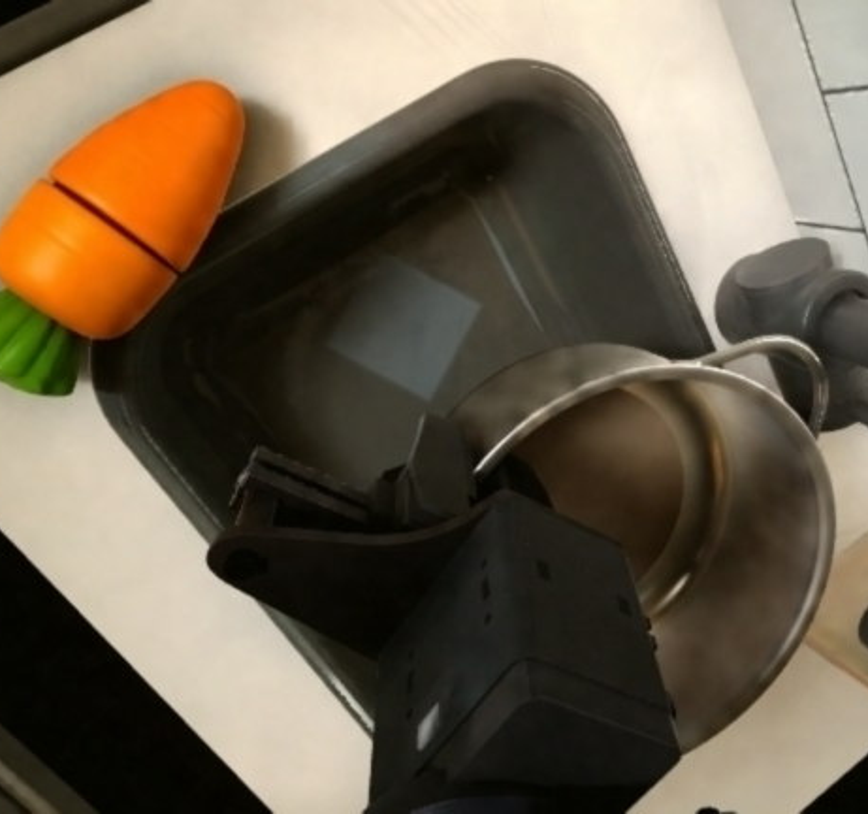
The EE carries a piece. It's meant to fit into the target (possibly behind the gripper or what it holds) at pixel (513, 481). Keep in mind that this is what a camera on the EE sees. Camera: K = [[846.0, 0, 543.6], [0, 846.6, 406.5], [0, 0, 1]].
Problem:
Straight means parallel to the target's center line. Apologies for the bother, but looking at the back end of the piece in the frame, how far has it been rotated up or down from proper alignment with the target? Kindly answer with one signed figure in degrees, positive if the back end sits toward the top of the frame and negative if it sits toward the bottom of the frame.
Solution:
-3°

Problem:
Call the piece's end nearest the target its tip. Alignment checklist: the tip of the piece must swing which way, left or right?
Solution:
left

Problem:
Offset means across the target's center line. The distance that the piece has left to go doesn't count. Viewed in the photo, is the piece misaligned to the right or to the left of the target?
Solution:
Right

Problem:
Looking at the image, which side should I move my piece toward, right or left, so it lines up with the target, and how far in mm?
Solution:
Left, 8.0 mm
